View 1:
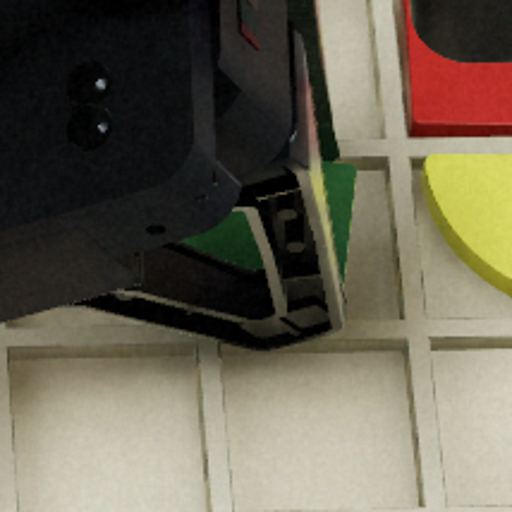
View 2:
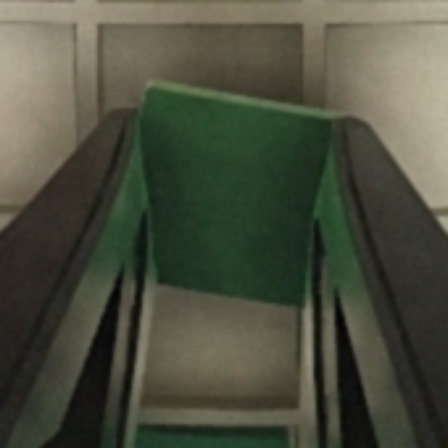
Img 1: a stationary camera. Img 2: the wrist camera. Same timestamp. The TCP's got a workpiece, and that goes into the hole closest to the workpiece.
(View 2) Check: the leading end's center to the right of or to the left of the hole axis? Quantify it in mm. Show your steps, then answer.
Leading end at [232, 191], hole at [199, 125]
Gap along the axis ≈ 5.3 mm
Pushed straight in, it lands at [233, 180]
Its miss has a component of 32.8 px right
Scale that way ≈ 7.63 px/mm
Offset = 32.8 / 7.63 = 4.3 mm
=> Right, 4.3 mm
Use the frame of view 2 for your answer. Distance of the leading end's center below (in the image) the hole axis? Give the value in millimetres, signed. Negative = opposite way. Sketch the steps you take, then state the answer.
Leading end at [232, 191], hole at [199, 125]
Gap along the axis ≈ 5.3 mm
Pushed straight in, it lands at [233, 180]
Its miss has a component of 54.1 px toward the bottom of the picture
Scale that way ≈ 7.3 px/mm
Offset = 54.1 / 7.3 = 7.4 mm
=> 7.4
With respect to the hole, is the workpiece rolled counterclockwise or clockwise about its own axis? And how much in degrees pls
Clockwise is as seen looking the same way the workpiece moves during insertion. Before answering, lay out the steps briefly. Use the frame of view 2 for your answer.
Across its leading end, its midline runs from [133, 172] to [330, 207]
Matched to the hole, that would run from [132, 190] to [332, 190]
So it's rolled about 11° clockwise
=> Clockwise, 11°
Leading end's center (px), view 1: [257, 247]
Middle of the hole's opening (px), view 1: [303, 239]
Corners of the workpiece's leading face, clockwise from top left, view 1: [178, 159], [355, 182], [337, 337], [157, 314]
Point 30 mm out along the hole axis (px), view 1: [326, 128]
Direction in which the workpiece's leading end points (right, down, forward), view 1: [-0.04, 0.48, 0.87]
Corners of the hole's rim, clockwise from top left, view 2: [97, 24], [301, 25], [300, 220], [102, 218]
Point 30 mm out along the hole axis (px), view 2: [181, 190]
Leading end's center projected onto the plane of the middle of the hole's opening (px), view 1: [253, 266]
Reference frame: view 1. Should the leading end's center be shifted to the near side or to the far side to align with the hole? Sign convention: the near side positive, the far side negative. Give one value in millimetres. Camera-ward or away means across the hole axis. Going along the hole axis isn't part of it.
-6.0
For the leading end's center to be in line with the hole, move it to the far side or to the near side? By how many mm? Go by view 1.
Far side, 6.0 mm
